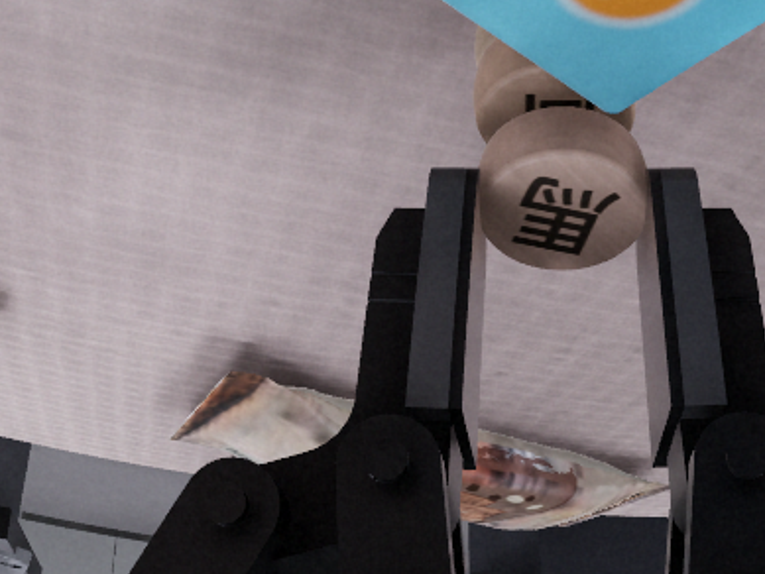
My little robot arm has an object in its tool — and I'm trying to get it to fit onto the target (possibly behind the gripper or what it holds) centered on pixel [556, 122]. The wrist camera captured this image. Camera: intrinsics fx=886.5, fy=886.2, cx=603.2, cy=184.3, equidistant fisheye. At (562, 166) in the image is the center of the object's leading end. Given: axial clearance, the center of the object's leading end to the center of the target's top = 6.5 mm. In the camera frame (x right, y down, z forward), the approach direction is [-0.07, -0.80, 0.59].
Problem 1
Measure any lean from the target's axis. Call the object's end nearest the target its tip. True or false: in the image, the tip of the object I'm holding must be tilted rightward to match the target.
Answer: False
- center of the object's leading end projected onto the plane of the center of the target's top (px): (560, 133)
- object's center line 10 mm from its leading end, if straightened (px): (565, 222)
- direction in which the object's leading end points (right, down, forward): [-0.05, -0.69, 0.72]
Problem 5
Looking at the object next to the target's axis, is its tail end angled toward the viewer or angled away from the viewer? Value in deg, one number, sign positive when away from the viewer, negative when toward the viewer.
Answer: -9.3
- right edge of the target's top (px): (636, 118)
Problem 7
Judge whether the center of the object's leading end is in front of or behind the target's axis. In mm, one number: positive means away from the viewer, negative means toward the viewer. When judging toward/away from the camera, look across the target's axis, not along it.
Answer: +3
